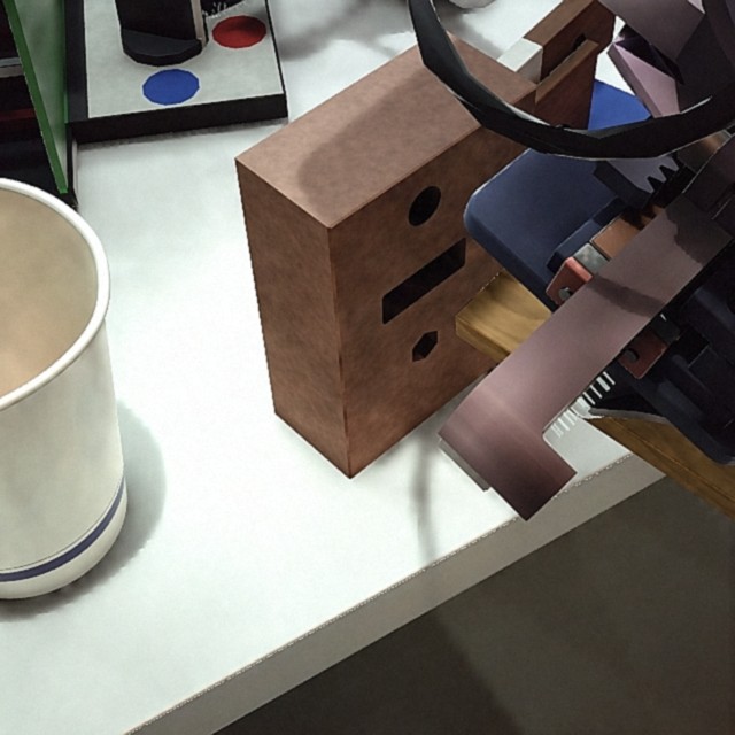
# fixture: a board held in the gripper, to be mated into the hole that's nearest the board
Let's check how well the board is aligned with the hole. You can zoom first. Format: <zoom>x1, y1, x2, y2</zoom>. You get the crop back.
<zoom>290, 80, 530, 320</zoom>
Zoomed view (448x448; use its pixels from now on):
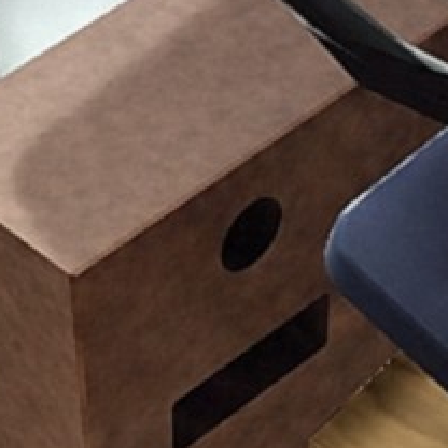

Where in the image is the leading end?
[373, 392]

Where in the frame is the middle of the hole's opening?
[251, 373]

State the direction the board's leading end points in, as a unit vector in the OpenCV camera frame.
[-0.73, -0.52, 0.44]

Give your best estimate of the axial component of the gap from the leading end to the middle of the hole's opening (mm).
14.0 mm

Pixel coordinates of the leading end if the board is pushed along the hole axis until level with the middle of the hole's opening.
[294, 336]

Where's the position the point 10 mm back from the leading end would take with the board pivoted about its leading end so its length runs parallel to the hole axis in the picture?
[431, 434]

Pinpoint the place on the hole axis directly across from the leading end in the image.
[330, 431]

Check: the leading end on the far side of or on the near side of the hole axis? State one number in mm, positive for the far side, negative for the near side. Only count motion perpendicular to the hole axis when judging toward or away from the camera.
+3.4

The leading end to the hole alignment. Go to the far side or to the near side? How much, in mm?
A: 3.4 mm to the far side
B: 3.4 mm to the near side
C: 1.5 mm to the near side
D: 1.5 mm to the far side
B

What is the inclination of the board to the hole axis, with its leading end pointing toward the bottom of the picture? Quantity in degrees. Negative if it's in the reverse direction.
+3

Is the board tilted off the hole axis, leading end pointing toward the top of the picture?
no

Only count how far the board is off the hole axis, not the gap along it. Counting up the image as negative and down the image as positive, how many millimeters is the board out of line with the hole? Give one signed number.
-7.1 mm

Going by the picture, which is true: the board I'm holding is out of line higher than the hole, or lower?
higher

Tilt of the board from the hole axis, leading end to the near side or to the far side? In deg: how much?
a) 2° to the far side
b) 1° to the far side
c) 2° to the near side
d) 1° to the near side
c

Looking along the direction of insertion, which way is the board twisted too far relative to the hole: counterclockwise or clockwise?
counterclockwise

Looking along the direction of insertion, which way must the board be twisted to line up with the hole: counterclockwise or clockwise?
clockwise
